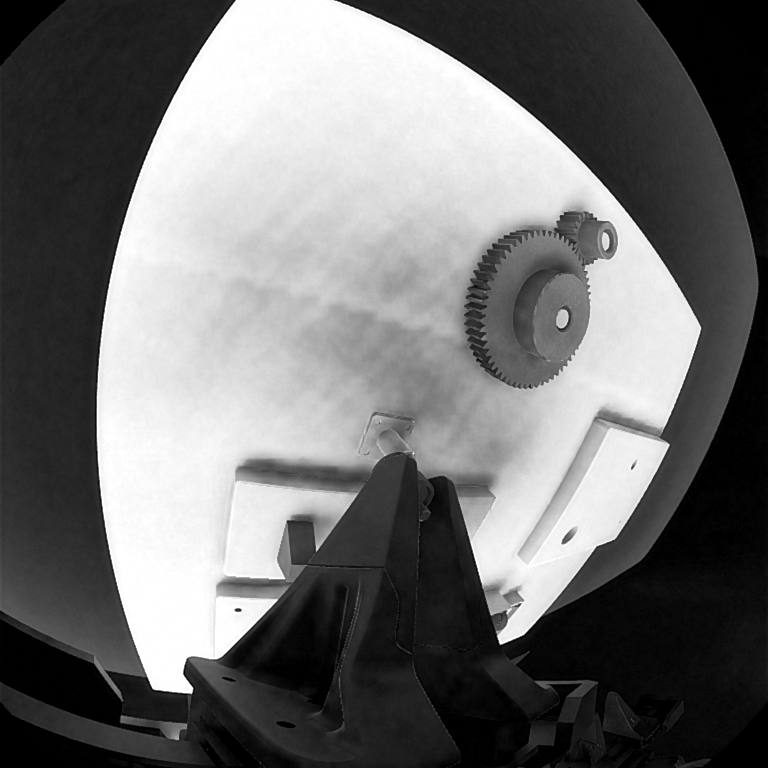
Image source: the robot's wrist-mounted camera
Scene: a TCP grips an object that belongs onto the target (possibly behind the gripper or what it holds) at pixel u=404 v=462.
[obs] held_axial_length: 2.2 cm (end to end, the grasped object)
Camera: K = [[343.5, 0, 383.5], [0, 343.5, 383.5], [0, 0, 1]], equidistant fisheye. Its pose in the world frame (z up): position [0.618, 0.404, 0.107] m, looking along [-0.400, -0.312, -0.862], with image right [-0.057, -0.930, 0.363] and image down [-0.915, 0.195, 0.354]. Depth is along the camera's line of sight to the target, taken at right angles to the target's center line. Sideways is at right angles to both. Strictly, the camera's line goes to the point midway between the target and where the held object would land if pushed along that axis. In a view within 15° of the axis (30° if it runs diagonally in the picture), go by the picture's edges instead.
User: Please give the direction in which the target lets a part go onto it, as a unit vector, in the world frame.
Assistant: [0.00, 0.00, -1.00]

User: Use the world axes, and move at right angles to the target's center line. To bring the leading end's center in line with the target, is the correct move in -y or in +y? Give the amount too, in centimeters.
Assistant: -y, 0.5 cm

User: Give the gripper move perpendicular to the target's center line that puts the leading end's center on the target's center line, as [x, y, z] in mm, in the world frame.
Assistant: [-0.3, -5.5, 0.0]

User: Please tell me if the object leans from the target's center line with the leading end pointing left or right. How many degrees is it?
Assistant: 0°

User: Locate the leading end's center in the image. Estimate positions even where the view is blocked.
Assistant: [392, 471]

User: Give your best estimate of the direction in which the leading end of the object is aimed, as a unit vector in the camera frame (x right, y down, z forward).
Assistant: [-0.36, -0.35, 0.86]

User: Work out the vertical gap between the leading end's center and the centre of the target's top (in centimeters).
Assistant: 0.3 cm

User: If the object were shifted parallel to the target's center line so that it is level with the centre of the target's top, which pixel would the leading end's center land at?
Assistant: [389, 465]

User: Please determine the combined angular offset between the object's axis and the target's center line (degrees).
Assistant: 0°
